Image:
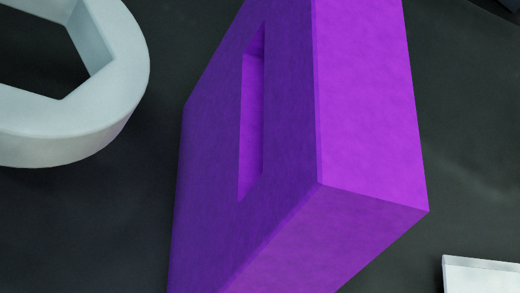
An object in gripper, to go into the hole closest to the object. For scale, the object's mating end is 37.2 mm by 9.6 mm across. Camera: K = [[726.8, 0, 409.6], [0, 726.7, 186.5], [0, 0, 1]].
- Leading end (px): [140, 89]
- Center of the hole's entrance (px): [251, 107]
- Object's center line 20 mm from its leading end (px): [12, 46]
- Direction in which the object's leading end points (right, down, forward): [0.80, 0.26, 0.55]
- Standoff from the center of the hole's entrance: 24 mm
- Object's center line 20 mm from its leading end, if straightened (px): [11, 52]
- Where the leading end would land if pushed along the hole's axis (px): [269, 126]
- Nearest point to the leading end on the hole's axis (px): [132, 72]
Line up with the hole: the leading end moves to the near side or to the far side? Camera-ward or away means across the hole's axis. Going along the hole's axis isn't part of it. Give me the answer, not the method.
Far side
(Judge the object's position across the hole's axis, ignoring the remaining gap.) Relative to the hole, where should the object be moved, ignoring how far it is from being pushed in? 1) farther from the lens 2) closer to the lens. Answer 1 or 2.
1
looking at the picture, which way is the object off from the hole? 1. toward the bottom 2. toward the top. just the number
1
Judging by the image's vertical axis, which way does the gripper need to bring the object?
Up
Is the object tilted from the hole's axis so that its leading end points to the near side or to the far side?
Far side
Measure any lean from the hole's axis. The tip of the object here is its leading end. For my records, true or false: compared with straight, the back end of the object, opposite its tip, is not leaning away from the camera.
True
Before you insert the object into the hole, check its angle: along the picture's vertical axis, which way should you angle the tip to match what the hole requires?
Up
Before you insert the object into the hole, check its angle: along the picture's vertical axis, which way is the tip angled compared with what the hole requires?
Down
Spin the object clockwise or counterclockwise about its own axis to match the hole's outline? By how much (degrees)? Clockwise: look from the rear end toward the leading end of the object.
Clockwise, 1°
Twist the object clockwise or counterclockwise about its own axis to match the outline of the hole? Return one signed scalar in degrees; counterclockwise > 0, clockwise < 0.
-1
